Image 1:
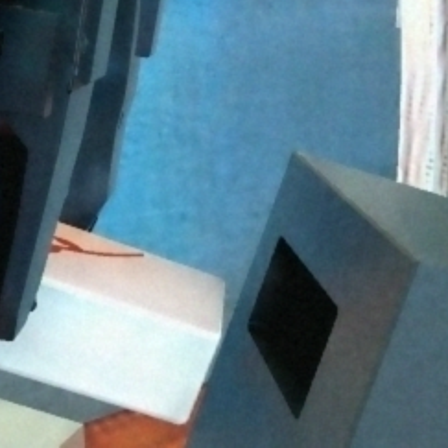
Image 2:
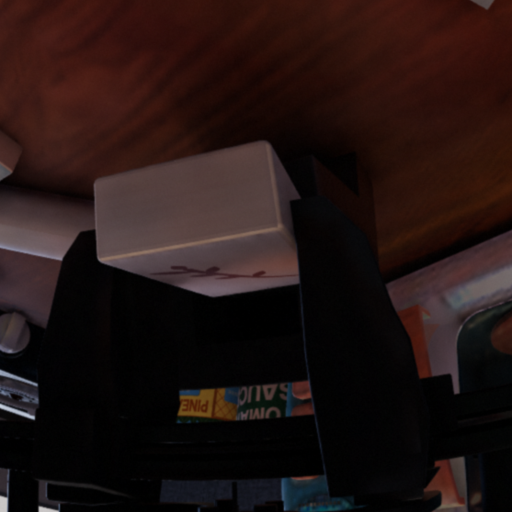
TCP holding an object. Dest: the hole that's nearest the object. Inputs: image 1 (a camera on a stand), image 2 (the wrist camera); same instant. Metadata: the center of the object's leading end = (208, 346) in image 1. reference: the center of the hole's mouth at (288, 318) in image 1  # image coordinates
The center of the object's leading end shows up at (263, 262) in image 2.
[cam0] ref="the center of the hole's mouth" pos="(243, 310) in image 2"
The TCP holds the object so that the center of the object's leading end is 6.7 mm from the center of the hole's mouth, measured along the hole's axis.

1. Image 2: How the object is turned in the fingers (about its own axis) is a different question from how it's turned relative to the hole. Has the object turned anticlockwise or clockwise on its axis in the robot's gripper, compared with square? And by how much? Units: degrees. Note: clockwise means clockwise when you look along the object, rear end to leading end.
1° anticlockwise
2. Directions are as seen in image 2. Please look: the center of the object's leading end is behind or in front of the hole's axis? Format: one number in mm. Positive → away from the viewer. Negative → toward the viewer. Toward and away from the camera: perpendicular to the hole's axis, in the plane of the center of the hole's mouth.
-6.1
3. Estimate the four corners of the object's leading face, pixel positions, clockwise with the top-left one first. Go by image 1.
(227, 278), (222, 336), (185, 429), (196, 354)
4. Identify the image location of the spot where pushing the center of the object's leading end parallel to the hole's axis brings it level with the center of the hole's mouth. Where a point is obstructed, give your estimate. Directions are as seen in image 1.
(248, 354)
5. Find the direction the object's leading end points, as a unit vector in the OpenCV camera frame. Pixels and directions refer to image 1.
[0.91, 0.36, 0.20]
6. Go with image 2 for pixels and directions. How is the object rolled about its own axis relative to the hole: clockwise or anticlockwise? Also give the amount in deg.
1° anticlockwise
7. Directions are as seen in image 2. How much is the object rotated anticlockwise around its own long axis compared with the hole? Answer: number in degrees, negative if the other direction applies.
1
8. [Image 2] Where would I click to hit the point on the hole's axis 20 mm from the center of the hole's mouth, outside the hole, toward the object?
(204, 305)
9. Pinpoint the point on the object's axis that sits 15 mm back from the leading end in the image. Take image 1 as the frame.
(115, 316)
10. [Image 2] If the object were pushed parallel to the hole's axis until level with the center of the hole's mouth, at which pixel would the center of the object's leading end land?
(274, 265)
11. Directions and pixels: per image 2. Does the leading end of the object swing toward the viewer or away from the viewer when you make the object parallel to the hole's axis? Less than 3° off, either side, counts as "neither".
Toward
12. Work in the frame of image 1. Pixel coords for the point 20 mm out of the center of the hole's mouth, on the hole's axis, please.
(158, 289)
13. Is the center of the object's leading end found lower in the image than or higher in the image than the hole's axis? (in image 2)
Higher
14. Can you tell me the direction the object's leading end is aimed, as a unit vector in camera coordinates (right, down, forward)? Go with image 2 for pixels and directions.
[0.30, 0.27, 0.91]
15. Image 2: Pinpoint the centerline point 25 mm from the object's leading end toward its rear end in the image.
(238, 244)
